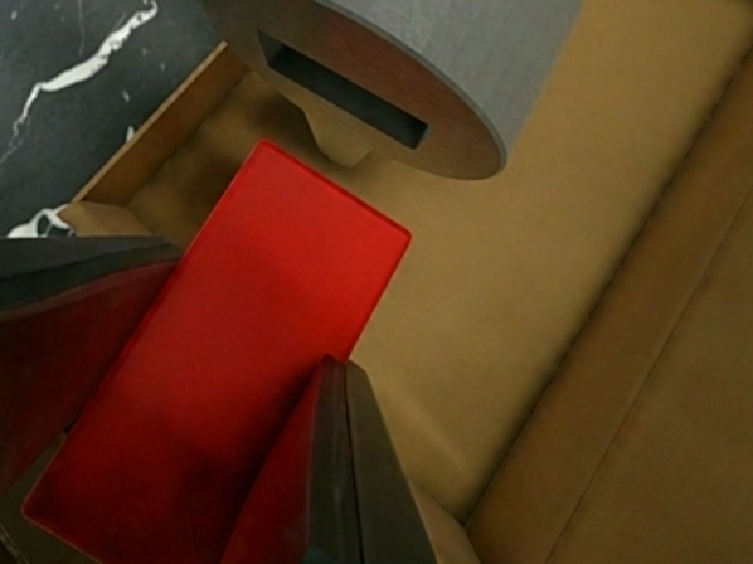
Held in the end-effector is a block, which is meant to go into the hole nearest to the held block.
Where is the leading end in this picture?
[332, 185]
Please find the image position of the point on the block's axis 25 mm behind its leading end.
[252, 319]
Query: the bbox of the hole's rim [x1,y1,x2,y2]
[254, 27, 435, 150]
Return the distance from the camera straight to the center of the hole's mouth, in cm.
8.0 cm
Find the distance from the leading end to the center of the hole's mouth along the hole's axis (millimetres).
14.1 mm
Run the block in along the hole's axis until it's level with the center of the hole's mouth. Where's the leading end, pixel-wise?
[372, 117]
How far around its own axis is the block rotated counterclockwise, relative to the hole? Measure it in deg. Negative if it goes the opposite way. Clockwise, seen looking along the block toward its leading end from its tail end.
-11
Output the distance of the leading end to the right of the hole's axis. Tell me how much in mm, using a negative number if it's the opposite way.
7.2
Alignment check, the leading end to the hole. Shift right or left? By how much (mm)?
Left, 7.2 mm
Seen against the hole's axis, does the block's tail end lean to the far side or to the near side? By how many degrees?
Far side, 1°
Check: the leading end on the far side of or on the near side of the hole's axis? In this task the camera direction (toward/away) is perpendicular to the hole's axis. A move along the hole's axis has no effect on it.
Far side
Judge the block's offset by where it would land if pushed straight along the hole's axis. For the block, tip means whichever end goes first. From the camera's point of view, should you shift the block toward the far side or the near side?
The near side
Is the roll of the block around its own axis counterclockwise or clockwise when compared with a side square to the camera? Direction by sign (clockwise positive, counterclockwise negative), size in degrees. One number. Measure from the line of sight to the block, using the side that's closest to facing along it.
8
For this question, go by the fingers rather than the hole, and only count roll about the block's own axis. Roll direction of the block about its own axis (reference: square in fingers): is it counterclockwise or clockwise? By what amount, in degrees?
Clockwise, 11°
